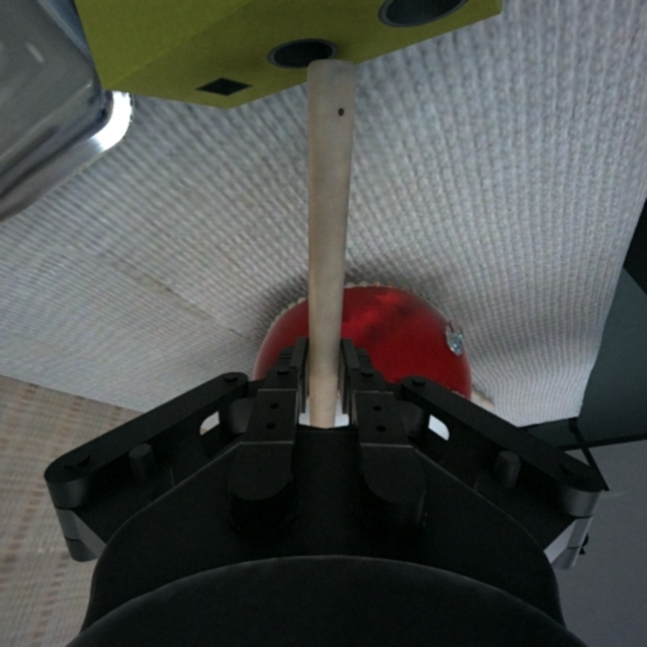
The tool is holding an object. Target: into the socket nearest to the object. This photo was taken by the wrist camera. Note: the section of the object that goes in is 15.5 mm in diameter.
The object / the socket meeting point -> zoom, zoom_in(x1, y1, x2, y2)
zoom_in(140, 10, 410, 280)
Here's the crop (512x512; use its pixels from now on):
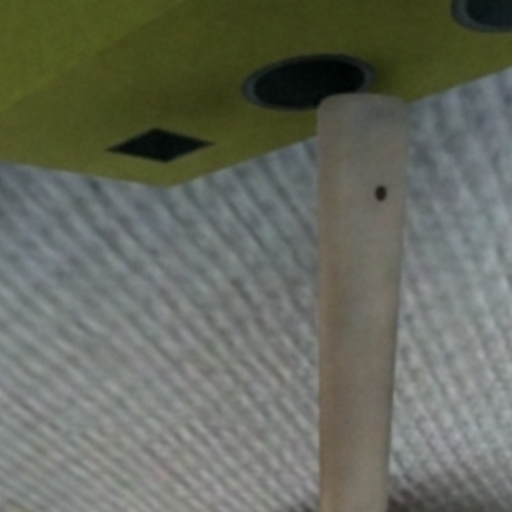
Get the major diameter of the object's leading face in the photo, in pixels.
91 px
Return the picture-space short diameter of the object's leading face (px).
15 px
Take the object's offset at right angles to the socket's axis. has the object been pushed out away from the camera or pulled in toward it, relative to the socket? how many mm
pulled in toward the camera, 2.6 mm
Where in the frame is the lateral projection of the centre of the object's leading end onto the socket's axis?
(311, 110)
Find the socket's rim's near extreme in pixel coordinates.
(304, 60)
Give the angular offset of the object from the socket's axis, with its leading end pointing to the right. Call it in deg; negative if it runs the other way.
+7
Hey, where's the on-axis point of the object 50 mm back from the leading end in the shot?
(355, 407)
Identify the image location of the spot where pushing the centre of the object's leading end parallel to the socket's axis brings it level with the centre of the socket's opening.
(362, 71)
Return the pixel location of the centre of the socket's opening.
(309, 85)
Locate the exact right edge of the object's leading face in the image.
(409, 98)
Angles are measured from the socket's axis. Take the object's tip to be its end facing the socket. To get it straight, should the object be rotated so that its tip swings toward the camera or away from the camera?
Away from the camera
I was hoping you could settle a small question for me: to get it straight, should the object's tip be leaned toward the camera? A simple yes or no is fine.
No
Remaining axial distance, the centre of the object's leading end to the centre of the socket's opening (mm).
3.3 mm
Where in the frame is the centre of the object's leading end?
(364, 97)
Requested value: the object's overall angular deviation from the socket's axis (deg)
12°
